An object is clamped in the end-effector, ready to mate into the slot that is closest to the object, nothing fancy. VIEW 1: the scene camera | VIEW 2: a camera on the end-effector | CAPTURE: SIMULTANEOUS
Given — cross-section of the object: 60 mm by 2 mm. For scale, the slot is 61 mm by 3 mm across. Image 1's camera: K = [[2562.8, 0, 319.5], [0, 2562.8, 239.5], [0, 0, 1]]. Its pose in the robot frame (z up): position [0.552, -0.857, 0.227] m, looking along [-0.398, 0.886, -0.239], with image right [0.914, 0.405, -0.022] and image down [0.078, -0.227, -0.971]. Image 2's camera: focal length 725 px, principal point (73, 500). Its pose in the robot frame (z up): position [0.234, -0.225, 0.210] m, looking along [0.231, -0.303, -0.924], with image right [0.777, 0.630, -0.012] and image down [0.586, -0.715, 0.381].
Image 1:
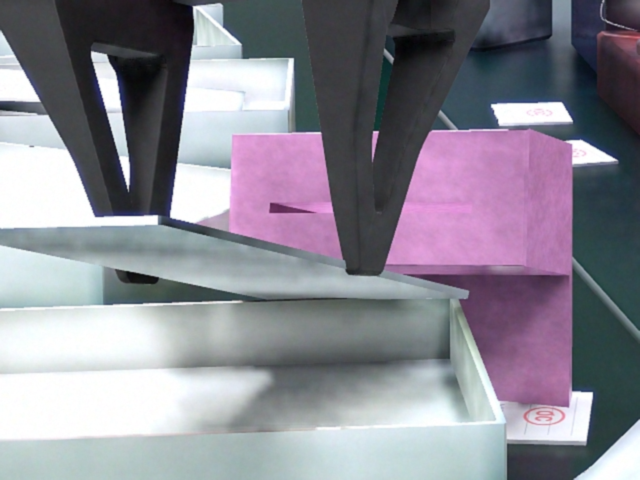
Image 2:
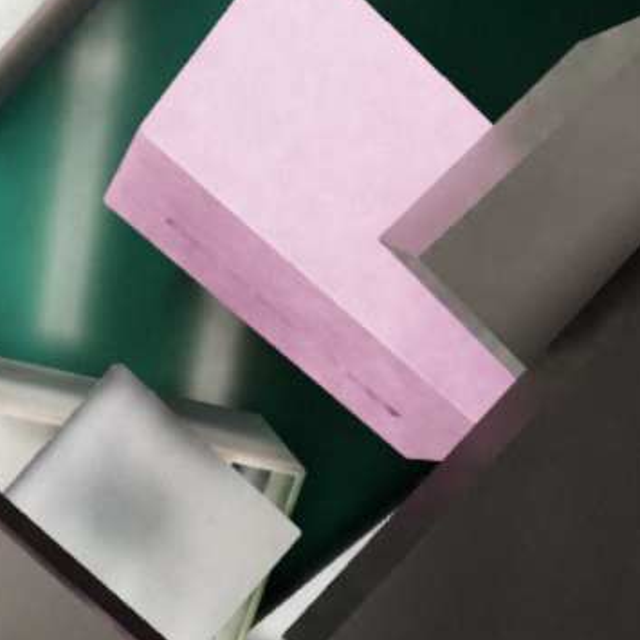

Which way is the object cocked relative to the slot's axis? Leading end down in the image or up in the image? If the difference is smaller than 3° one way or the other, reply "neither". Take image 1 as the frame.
neither
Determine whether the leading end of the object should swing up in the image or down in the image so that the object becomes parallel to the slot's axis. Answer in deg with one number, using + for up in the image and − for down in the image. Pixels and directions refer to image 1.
2
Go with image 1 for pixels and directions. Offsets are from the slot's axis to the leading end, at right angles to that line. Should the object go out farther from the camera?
Yes
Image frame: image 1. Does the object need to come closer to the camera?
No.
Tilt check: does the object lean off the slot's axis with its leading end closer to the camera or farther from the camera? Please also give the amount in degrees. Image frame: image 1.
5° closer
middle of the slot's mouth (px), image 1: (369, 207)
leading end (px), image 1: (368, 295)
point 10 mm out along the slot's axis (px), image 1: (355, 204)
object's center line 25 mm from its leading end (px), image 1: (325, 286)
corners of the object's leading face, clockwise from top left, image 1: (270, 292), (470, 291), (469, 298), (270, 300)
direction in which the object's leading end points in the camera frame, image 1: [0.46, 0.12, 0.88]
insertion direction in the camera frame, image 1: [0.39, 0.07, 0.92]
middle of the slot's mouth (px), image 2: (286, 321)
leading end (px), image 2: (211, 448)
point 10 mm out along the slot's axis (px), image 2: (255, 362)
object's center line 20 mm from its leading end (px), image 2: (155, 513)
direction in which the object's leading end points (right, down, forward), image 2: [0.66, -0.75, 0.04]
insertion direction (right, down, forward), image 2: [0.60, -0.80, -0.01]
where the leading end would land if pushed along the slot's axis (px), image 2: (274, 365)
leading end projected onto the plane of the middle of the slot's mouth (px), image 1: (401, 300)
